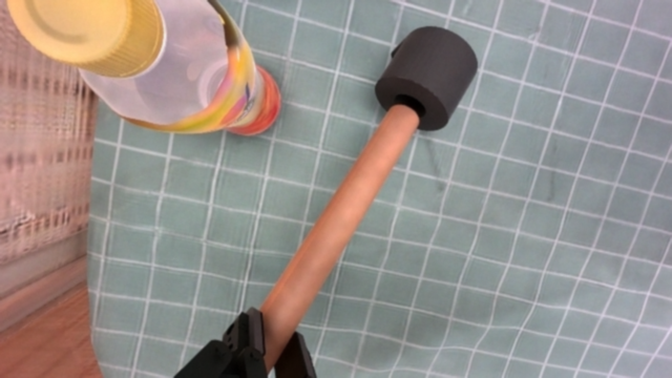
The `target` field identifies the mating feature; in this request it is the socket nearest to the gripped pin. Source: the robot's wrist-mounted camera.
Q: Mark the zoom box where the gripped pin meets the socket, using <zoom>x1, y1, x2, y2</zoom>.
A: <zoom>300, 80, 470, 250</zoom>
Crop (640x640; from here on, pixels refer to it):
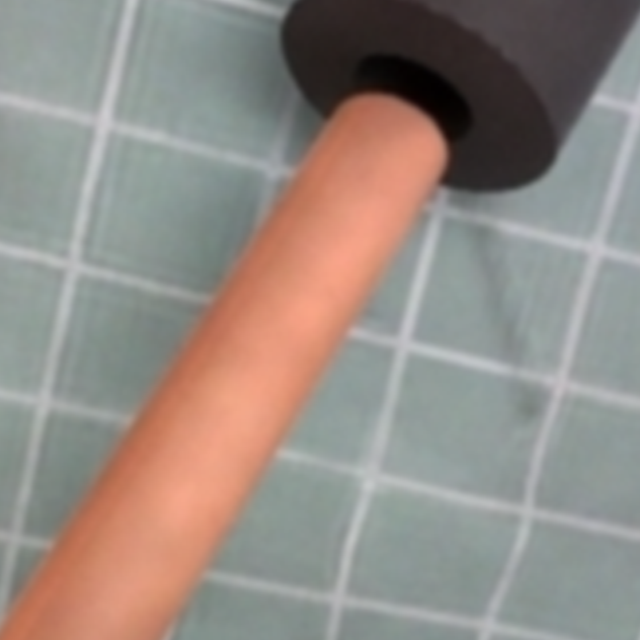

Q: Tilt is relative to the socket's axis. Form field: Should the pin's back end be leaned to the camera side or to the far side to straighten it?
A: The back end should be leaned 8.1° to the far side.
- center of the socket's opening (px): x=411, y=99
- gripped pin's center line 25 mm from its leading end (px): x=340, y=220
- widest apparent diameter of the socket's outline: 132 px
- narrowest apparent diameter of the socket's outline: 69 px
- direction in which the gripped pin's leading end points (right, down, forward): [0.52, -0.80, 0.30]
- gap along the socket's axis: 8.3 mm
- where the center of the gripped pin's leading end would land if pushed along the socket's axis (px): x=414, y=101
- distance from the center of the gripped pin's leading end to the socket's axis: 0.7 mm
